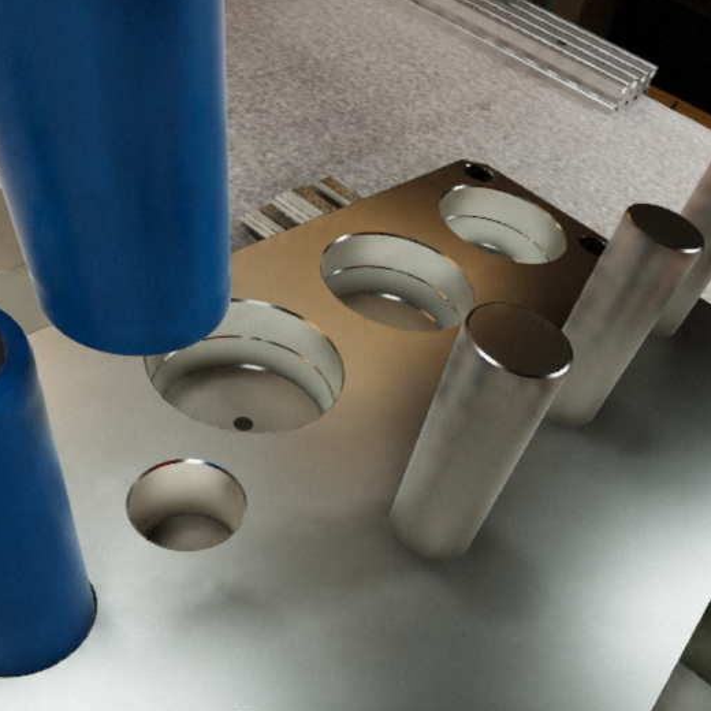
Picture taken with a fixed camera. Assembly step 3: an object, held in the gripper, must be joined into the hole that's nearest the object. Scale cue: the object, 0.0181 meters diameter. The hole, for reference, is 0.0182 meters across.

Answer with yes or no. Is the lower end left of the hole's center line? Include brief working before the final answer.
Lower end at (138, 295), hole at (188, 503)
Gap along the axis ≈ 49.1 mm
Pushed straight in, it lands at (160, 558)
Its miss has a component of 30.0 px left
Scale that way ≈ 6.5 px/mm
Offset = 30.0 / 6.5 = 4.6 mm
Answer: yes

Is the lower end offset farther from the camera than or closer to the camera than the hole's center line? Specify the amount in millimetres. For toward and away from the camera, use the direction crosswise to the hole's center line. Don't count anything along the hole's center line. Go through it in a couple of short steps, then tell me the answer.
Lower end at (138, 295), hole at (188, 503)
Gap along the axis ≈ 49.1 mm
Pushed straight in, it lands at (160, 558)
Its miss has a component of 53.9 px closer to the camera
Scale that way ≈ 5.03 px/mm
Offset = 53.9 / 5.03 = 10.7 mm
Answer: 10.7 mm closer

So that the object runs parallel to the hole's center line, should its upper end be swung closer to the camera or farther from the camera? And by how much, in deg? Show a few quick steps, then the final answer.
If it were straight, the object would be seen about 53° from end-on
It's seen about 50° from end-on
Its upper end leans 53 - 50 = 3° closer to the camera, so its lower end points farther from the camera
Answer: 3 degrees farther

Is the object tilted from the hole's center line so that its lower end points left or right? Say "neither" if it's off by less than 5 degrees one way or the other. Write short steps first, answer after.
Lower end at (138, 295)
20 mm back along its center line: (103, 82)
If it were straight, that would be at (120, 78)
The difference has a component of 17.0 px left
At about 14.31 px/mm, that's 17.0 / 14.31 = 1.2 mm
Its upper end leans asin(1.2 / 20) = 3° that way, so its lower end points right
Answer: neither

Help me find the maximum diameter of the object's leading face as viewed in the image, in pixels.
193

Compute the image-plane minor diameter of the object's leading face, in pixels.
121

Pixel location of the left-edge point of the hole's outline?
(128, 505)

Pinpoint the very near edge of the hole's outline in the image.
(191, 549)

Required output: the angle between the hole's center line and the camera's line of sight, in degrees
37

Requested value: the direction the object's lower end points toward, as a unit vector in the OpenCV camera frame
[-0.19, 0.54, 0.82]

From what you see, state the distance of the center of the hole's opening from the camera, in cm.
11.9 cm

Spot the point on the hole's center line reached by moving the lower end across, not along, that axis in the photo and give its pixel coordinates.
(182, 237)

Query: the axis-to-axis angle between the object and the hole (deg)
5
